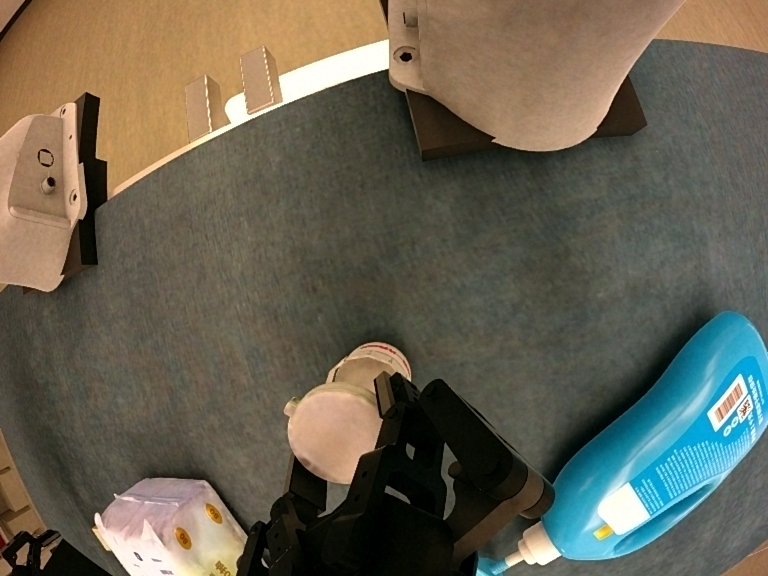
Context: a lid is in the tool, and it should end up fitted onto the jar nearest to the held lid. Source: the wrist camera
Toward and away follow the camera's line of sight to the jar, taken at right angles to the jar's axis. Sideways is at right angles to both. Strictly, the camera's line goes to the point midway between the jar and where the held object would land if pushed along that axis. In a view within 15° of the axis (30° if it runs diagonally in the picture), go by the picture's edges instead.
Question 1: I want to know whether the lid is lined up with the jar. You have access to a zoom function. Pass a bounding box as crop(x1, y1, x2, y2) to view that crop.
crop(230, 310, 440, 520)
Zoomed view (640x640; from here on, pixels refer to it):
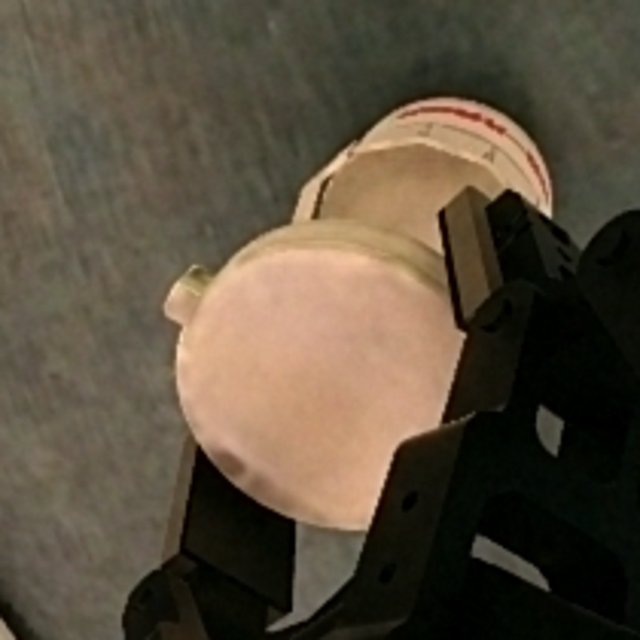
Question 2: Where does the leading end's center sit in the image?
(348, 362)
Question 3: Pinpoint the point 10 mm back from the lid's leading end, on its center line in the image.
(335, 388)
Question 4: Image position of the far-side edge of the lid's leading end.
(290, 472)
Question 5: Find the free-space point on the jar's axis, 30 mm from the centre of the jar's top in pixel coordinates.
(381, 329)
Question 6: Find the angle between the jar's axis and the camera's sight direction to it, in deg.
24 degrees
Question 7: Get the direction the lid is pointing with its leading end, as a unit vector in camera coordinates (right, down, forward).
[0.10, -0.04, 0.99]
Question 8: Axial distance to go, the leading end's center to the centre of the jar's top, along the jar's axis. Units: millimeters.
27.5 mm
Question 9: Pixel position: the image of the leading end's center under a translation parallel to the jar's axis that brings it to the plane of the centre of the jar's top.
(381, 301)
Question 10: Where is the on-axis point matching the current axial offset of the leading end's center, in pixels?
(384, 323)
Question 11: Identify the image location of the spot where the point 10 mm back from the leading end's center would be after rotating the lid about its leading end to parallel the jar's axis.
(333, 388)
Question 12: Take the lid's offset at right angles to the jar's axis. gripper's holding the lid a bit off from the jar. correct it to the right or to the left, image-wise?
to the right
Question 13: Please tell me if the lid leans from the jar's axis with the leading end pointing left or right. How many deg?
Left, 1 degree
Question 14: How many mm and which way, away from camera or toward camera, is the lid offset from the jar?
10.0 mm away from the camera.
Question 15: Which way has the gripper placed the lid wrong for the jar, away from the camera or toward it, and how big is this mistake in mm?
Away from the camera, 10.0 mm.
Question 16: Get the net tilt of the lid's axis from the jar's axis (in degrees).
2 degrees
